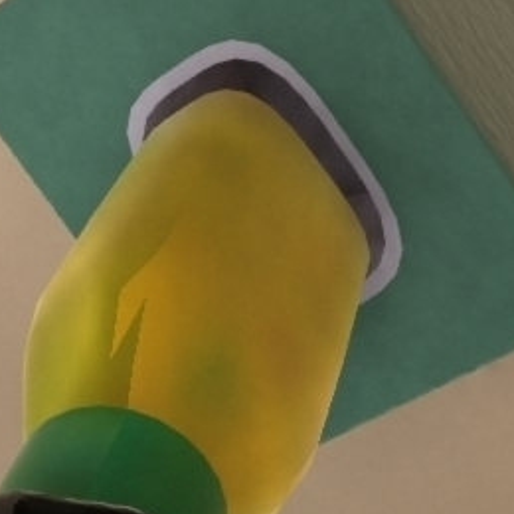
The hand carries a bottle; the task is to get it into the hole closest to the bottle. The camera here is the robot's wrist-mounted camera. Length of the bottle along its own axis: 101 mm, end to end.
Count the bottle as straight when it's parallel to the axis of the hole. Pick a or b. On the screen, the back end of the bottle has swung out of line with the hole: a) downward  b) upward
a

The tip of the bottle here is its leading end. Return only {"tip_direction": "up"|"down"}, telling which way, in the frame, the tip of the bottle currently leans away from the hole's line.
{"tip_direction": "up"}

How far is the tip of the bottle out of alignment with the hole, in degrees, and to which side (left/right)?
4 degrees, left

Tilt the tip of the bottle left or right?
Right
